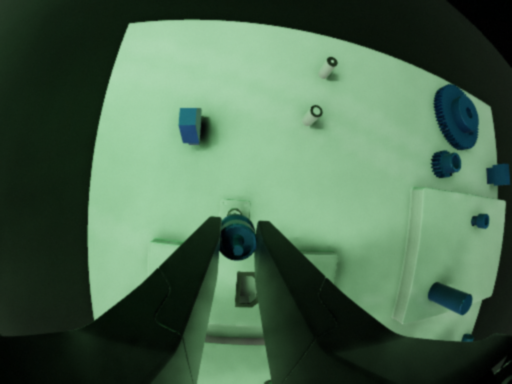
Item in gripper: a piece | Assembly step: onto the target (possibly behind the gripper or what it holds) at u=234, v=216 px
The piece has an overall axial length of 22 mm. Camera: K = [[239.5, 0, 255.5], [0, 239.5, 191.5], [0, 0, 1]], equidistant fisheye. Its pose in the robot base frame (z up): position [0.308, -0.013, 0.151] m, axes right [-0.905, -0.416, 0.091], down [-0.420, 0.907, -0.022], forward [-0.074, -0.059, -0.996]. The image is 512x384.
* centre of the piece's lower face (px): [236, 231]
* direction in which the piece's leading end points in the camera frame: [-0.10, -0.11, 0.99]

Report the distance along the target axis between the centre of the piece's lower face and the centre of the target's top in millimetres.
Can't tell exactly when looking along the axis: probably 29 to 43 mm. A side view would settle it.
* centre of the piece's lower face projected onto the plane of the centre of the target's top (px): [235, 222]
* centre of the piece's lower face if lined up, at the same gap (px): [234, 223]

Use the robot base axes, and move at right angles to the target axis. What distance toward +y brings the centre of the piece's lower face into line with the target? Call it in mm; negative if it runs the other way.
-2.7

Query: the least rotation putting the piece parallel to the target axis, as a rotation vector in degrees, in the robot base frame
[6, 4, 0]

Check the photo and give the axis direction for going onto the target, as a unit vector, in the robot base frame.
[0.00, 0.00, -1.00]

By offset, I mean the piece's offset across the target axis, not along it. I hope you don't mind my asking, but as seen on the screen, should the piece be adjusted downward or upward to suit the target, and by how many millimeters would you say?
Upward, 3.2 mm

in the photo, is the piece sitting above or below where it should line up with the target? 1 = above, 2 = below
2

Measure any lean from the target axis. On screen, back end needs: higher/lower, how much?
Higher, 7°
